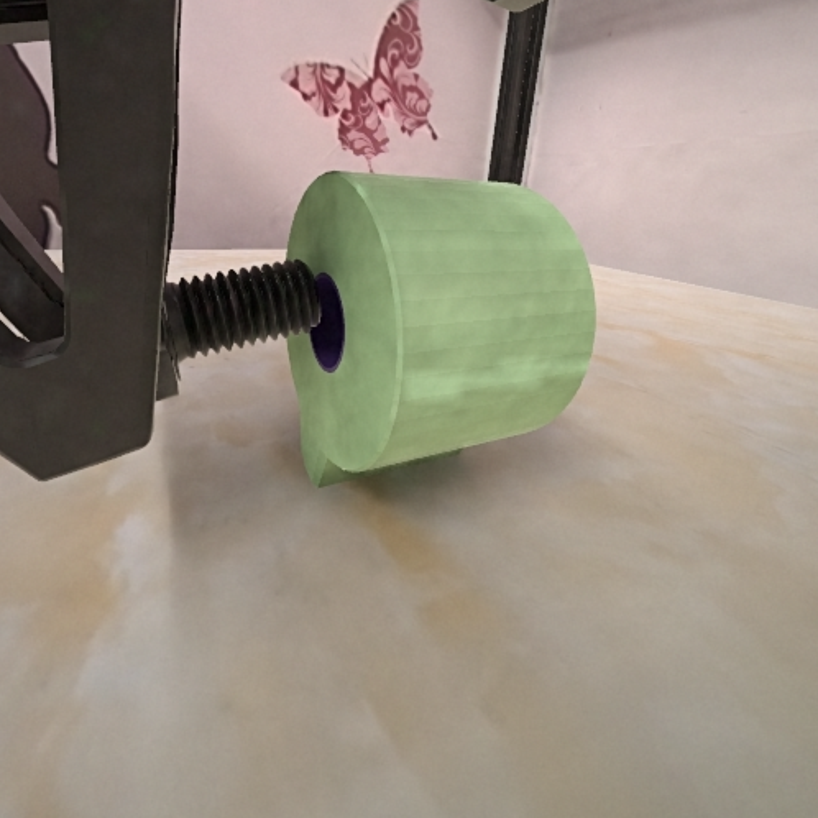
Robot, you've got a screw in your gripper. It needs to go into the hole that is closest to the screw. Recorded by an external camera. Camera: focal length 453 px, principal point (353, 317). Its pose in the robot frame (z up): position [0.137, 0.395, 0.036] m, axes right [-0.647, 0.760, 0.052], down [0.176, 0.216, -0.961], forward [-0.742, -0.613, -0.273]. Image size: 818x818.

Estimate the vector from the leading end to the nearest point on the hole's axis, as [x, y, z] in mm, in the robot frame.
[1.9, 4.1, -4.5]
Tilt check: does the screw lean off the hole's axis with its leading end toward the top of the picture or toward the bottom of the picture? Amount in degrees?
Up, 7.8°
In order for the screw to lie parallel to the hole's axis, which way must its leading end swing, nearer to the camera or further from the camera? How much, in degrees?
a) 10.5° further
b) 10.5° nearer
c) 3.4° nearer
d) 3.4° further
d
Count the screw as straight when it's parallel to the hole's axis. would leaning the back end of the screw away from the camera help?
no
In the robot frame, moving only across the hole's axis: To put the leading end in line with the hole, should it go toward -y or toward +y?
+y
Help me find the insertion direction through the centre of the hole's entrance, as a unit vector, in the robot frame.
[-0.91, 0.42, 0.00]
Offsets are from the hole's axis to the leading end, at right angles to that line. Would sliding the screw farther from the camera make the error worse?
Yes
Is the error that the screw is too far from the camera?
Yes
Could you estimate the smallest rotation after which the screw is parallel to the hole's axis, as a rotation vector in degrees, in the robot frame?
[-4, -8, 1]
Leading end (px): (309, 293)
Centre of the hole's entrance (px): (324, 322)
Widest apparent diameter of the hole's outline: 91 px
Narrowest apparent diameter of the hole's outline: 33 px
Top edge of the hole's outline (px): (321, 276)
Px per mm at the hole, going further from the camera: 2.0
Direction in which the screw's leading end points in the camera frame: [0.91, -0.20, 0.36]
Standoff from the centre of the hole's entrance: 1 mm
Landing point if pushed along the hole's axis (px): (316, 292)
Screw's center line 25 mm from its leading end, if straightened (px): (163, 300)
